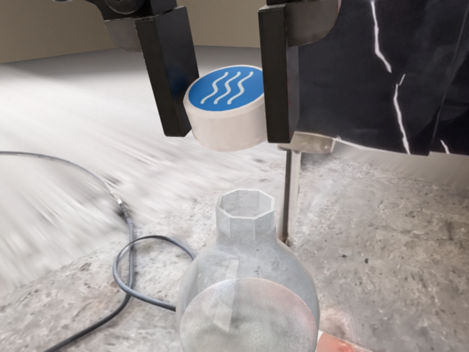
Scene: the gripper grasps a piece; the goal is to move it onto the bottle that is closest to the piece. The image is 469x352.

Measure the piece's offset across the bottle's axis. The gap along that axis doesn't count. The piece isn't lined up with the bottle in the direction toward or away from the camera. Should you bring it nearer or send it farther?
Farther

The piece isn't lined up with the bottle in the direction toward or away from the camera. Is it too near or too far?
Too near

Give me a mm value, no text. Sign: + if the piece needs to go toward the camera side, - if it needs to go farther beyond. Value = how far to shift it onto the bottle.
-8.5

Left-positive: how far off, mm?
3.3 mm

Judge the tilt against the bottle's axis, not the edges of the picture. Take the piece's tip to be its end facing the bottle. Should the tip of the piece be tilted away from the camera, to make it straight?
No

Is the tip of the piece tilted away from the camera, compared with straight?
Yes

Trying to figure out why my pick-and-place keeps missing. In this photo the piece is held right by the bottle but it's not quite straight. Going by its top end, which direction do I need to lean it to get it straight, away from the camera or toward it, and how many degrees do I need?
Away from the camera, 18.4°

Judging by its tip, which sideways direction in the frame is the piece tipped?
Right

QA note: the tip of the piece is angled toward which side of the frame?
Right
